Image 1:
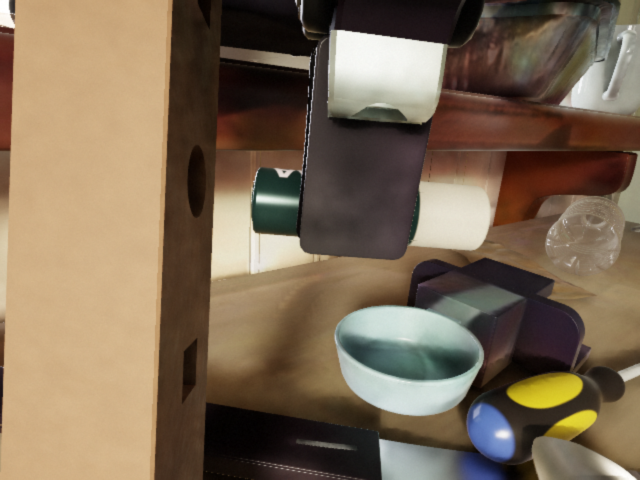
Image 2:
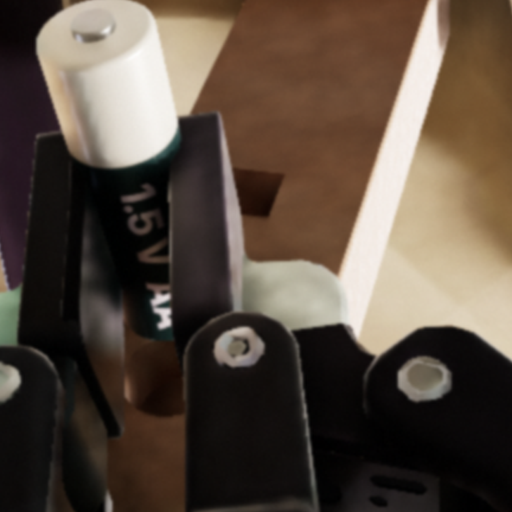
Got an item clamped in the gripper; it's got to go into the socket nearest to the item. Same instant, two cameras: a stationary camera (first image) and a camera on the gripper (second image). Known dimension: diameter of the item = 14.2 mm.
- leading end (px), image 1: [253, 200]
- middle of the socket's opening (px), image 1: [197, 181]
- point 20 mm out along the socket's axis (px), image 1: [290, 186]
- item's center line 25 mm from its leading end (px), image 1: [369, 209]
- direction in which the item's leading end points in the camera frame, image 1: [-0.99, -0.08, -0.06]
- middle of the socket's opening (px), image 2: [170, 374]
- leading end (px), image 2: [170, 309]
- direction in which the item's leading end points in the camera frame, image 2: [0.15, 0.67, 0.73]
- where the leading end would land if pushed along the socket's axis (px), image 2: [185, 358]
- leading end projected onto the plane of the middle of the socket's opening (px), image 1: [195, 197]

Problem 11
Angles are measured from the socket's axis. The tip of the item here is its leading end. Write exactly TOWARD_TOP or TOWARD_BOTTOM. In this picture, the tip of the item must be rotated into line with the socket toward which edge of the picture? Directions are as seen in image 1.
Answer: TOWARD_BOTTOM

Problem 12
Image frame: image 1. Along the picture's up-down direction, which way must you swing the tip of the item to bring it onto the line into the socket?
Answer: Downward

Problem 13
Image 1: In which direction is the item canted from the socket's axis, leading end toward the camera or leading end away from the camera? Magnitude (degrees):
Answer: 0°

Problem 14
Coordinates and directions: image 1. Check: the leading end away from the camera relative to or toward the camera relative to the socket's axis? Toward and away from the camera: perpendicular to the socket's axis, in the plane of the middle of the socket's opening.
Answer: toward

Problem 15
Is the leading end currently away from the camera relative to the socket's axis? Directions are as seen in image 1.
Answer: no

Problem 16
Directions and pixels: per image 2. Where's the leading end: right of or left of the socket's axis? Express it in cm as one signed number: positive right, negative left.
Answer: 0.3

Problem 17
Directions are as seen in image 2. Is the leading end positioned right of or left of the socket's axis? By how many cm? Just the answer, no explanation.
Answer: 0.3 cm right
